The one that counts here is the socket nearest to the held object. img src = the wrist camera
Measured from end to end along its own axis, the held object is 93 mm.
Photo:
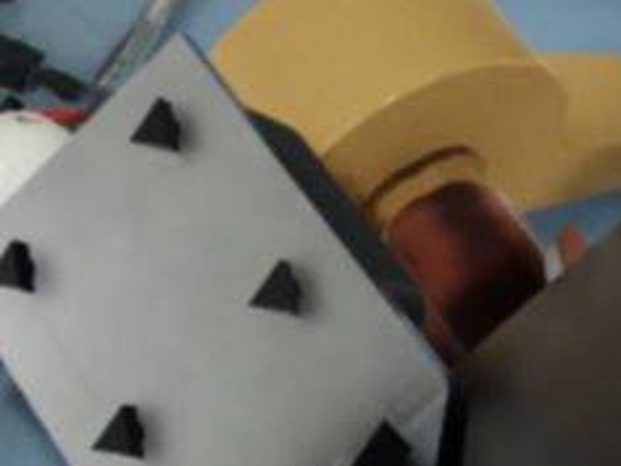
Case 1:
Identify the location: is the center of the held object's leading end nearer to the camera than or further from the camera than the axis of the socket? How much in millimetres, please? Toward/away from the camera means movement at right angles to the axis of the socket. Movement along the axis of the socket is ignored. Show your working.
Leading end at [429, 221], socket at [418, 205]
Gap along the axis ≈ 6.6 mm
Pushed straight in, it lands at [408, 194]
Its miss has a component of 14.9 px nearer to the camera
Scale that way ≈ 2.73 px/mm
Offset = 14.9 / 2.73 = 5.5 mm
So: Nearer, 5.5 mm
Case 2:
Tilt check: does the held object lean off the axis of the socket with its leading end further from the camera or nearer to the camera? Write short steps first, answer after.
If it were straight, the held object would be seen about 63° from end-on
It's seen about 59° from end-on
Its rear end leans 63 - 59 = 4° nearer to the camera, so its leading end points further from the camera
So: Further
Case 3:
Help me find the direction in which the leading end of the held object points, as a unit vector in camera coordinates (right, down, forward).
[-0.53, -0.71, 0.46]
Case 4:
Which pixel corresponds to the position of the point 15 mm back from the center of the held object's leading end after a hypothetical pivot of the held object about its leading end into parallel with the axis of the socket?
[477, 287]
